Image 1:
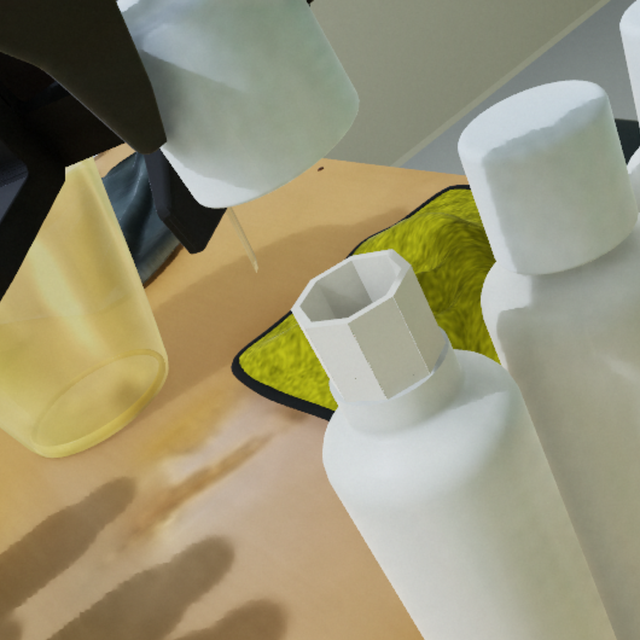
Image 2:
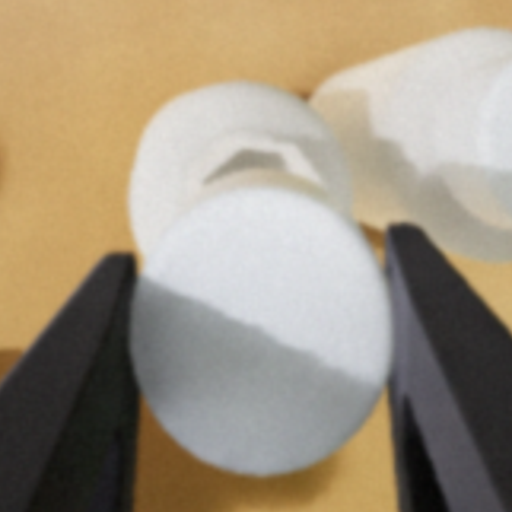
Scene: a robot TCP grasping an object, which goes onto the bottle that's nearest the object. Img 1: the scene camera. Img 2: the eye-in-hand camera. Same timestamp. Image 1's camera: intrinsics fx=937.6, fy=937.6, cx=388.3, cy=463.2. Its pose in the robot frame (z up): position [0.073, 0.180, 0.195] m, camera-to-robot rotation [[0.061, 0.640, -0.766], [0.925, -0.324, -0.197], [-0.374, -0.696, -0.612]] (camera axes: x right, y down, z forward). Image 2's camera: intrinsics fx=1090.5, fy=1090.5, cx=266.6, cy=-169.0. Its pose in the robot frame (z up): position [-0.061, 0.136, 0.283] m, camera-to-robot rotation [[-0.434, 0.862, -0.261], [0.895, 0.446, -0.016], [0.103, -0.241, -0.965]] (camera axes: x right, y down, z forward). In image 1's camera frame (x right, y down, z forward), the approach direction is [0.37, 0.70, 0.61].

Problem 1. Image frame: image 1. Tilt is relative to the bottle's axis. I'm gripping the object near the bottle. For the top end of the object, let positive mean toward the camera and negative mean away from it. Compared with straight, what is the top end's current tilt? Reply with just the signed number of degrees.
1.8

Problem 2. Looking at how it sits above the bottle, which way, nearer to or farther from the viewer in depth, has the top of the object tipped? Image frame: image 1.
Toward the viewer

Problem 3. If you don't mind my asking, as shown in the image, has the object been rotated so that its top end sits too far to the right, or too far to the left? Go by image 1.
Its top end sits 5.5° too far to the left.

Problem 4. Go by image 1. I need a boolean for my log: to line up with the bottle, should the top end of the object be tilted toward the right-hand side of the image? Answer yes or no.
yes

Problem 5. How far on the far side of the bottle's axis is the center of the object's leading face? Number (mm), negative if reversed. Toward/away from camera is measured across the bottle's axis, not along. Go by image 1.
-5.9

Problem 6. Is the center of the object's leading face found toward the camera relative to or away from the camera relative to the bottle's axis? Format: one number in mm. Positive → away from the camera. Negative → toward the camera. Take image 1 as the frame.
-5.9
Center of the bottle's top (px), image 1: (350, 286)
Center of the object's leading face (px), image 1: (276, 147)
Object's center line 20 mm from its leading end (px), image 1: (187, 4)
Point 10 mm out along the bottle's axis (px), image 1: (322, 231)
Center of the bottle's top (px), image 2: (259, 211)
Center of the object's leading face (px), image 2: (262, 286)
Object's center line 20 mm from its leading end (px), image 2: (262, 323)
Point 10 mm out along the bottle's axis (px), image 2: (267, 219)
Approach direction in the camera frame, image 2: [-0.10, 0.24, 0.97]
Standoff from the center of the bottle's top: 25.8 mm
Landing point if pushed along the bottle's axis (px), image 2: (243, 255)
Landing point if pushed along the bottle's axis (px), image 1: (354, 305)
